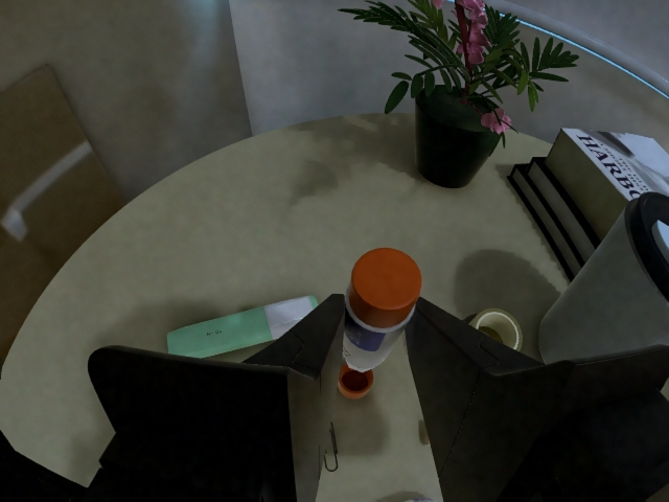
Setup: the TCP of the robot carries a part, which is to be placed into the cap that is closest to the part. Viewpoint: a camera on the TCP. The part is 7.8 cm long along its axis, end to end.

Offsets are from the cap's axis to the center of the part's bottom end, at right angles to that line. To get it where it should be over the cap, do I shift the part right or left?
right
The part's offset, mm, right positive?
-1.3 mm
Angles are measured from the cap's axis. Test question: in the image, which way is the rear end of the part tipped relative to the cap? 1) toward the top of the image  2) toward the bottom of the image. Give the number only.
2
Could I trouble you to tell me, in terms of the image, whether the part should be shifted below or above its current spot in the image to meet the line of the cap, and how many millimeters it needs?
Above, 3.3 mm
